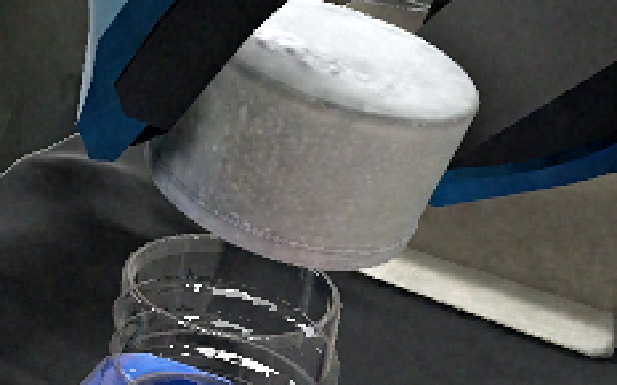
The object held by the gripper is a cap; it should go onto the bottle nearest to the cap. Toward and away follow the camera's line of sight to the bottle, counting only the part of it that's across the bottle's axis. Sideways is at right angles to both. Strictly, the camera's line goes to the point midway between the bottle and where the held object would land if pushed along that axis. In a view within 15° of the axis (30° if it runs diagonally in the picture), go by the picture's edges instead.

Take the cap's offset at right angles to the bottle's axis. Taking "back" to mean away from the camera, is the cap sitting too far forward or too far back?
too far back

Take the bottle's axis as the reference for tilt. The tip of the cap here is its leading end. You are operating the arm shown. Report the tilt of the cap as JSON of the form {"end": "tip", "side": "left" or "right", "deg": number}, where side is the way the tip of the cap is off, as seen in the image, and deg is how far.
{"end": "tip", "side": "left", "deg": 11}

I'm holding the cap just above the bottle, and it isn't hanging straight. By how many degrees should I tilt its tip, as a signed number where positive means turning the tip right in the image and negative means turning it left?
11°

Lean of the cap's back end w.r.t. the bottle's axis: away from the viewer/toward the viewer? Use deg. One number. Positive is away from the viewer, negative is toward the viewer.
-5

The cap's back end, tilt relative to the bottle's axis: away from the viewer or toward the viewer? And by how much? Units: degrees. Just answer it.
toward, 5°

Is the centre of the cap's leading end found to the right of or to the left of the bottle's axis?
right
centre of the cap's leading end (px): [273, 185]
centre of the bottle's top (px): [229, 279]
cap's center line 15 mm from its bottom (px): [312, 101]
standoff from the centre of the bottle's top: 16.8 mm
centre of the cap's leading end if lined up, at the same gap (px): [247, 186]
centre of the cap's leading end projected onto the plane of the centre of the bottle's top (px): [254, 278]
